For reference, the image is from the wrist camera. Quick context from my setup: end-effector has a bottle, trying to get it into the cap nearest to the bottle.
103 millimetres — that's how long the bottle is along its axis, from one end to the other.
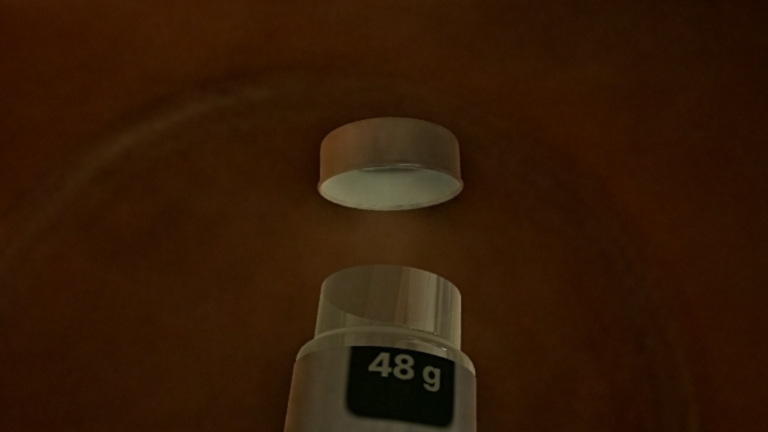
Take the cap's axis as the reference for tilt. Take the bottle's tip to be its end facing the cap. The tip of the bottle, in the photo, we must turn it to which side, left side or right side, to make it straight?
left

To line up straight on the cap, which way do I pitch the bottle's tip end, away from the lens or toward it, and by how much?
Toward the lens, 16°

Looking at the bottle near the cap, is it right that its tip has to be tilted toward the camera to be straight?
Yes

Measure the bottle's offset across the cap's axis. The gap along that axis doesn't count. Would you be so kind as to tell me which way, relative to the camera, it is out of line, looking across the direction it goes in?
Toward the camera
